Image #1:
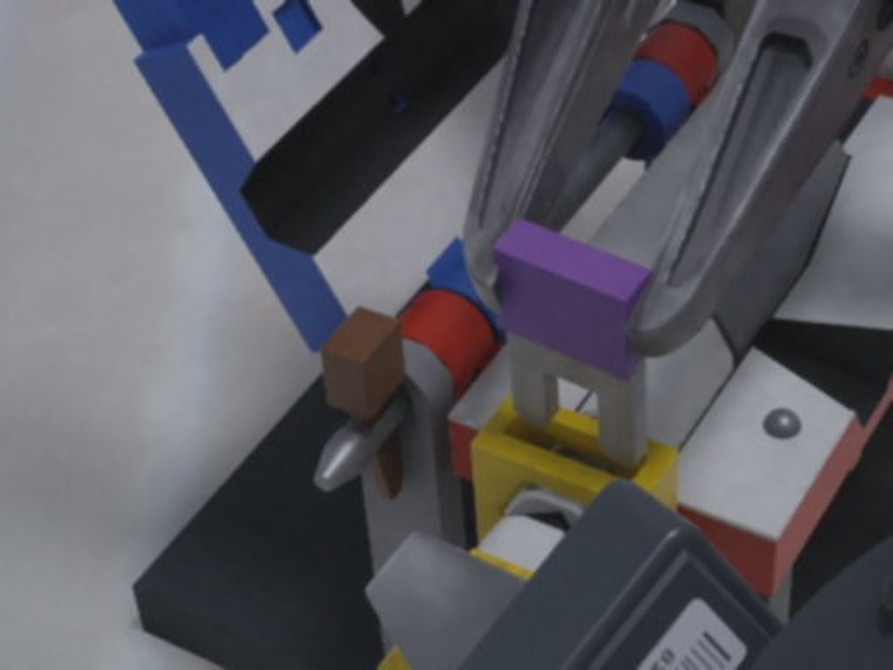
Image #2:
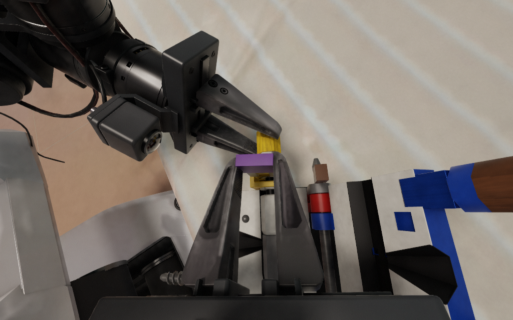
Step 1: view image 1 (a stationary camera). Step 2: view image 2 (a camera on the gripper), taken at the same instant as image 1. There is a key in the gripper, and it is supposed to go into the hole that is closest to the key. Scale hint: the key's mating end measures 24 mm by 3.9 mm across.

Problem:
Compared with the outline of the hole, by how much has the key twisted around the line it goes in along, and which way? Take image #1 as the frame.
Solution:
Clockwise, 3°.

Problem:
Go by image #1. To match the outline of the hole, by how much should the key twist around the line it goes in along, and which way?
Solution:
Anticlockwise, 3°.

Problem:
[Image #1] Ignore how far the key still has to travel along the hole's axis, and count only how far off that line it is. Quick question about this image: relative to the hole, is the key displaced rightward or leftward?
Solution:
It's displaced rightward.

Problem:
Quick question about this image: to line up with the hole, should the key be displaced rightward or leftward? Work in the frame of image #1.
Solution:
It should be displaced leftward.

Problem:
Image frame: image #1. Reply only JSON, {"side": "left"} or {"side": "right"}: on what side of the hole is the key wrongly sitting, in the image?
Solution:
{"side": "right"}

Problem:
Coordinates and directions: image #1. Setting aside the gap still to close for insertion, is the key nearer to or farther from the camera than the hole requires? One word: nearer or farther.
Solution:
nearer

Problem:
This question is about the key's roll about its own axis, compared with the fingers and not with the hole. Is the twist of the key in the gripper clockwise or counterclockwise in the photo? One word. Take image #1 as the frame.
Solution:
clockwise

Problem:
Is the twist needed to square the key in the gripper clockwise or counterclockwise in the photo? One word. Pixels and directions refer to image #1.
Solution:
counterclockwise

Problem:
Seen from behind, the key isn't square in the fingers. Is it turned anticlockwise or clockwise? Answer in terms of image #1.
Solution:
clockwise

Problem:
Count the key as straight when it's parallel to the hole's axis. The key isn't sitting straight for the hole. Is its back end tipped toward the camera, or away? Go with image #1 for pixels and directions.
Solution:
Toward

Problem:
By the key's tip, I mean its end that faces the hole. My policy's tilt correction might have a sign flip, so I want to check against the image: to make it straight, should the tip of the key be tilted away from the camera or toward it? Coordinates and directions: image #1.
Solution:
The tip should be tilted toward the camera.
